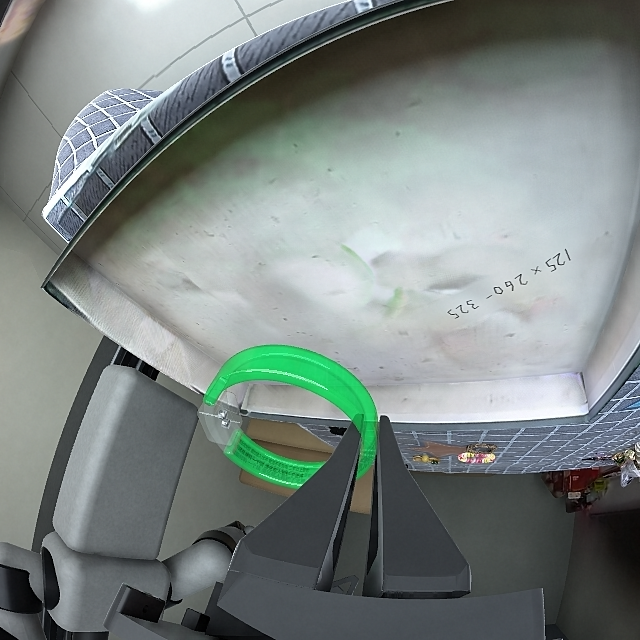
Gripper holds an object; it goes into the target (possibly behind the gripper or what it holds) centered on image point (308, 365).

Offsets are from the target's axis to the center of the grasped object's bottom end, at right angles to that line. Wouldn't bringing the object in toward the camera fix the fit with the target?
Yes
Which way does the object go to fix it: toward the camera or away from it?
Toward the camera, 2 mm.
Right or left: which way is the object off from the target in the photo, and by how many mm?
Left, 1 mm
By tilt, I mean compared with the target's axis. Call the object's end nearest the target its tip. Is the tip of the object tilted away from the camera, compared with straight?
Yes
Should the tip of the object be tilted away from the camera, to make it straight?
No
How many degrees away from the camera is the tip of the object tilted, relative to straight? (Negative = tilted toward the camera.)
26°
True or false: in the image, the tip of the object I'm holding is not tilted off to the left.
True
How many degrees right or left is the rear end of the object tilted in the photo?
3° left.
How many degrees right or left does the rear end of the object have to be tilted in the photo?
3° right.
